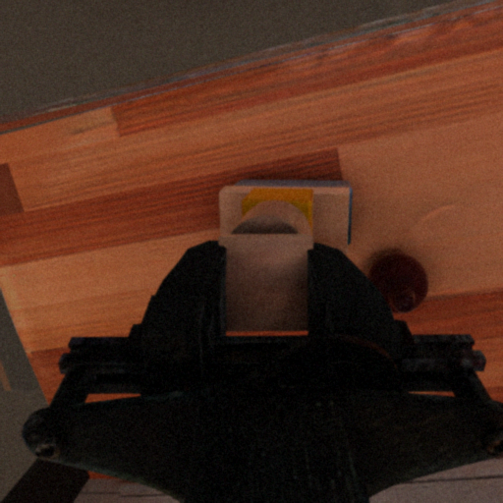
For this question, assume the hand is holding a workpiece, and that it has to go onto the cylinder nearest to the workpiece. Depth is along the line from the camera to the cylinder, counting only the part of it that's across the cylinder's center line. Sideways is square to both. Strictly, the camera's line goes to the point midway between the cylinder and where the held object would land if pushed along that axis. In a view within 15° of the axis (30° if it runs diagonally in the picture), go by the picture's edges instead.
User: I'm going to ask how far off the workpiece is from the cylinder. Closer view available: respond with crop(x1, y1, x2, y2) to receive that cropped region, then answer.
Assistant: crop(140, 170, 320, 350)
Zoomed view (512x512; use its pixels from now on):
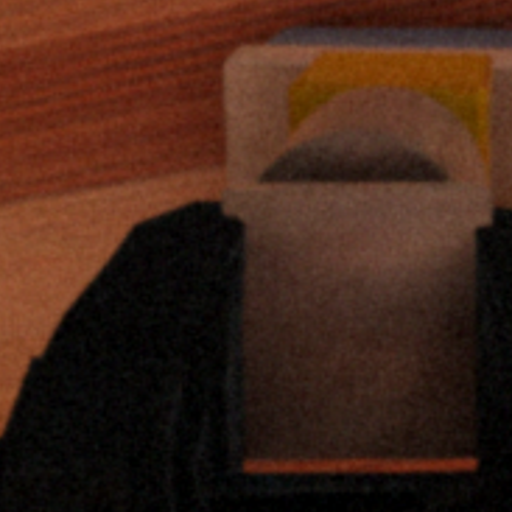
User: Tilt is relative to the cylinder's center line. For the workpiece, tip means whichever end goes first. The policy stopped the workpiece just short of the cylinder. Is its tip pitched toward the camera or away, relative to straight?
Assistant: Its tip is pitched away from the camera.
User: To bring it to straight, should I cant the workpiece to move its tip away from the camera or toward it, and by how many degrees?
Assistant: Tip toward the camera, 14°
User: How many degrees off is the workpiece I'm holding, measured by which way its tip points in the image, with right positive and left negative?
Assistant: -4°
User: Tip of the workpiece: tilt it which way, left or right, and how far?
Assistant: 4° to the right
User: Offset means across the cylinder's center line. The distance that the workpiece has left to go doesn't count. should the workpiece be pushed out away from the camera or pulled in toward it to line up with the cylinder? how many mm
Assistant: pulled in toward the camera, 4.7 mm
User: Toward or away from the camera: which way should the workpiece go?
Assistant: Toward the camera
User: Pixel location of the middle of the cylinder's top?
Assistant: [355, 249]
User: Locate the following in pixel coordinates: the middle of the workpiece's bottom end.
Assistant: [356, 307]
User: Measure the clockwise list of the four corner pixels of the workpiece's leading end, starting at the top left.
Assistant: [231, 183], [480, 181], [479, 428], [234, 430]
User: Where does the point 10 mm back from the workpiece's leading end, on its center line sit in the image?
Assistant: [357, 319]
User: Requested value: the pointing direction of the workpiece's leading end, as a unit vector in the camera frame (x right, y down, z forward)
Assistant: [0.01, -0.09, 1.00]
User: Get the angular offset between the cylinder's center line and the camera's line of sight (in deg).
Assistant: 19 degrees
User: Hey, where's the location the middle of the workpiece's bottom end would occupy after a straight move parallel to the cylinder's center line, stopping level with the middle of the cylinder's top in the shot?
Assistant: [362, 291]
